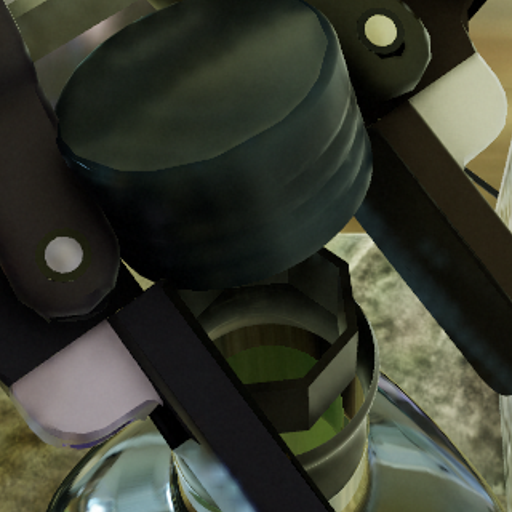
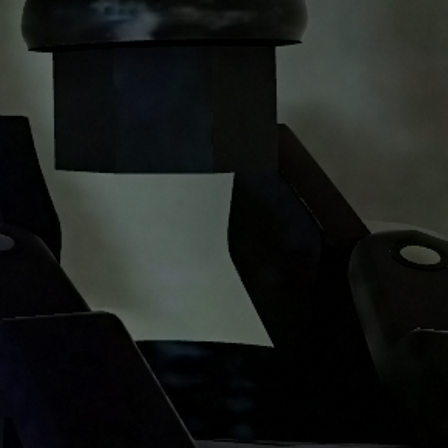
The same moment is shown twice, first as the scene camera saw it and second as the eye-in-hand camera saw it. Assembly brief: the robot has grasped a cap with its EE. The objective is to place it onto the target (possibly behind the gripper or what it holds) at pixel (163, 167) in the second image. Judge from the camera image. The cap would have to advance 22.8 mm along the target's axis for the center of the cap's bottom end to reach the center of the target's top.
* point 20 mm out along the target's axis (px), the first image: [253, 225]
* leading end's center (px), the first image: [240, 189]
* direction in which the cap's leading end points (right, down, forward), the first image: [0.24, 0.69, 0.68]
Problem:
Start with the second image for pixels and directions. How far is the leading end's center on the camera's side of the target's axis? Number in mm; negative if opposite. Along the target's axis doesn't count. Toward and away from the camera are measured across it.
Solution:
3.1
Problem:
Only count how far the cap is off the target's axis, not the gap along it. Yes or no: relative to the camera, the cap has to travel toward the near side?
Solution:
No
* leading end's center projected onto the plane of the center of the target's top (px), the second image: [178, 168]
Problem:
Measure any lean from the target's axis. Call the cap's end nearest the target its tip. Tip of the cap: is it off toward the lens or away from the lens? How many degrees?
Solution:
Away from the lens, 21°
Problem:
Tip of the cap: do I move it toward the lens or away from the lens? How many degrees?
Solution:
Toward the lens, 21°
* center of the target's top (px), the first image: [259, 306]
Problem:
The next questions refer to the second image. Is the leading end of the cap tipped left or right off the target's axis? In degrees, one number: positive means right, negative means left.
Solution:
-1
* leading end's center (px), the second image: [182, 362]
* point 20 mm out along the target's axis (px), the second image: [167, 333]
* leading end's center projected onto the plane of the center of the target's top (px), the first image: [249, 284]
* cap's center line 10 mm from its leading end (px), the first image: [213, 124]
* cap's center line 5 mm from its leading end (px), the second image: [184, 406]
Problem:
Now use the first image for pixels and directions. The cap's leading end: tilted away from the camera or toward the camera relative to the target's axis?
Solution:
toward
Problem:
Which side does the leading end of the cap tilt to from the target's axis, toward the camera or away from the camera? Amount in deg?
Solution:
toward, 15°
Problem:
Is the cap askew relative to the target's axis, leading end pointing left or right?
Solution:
right
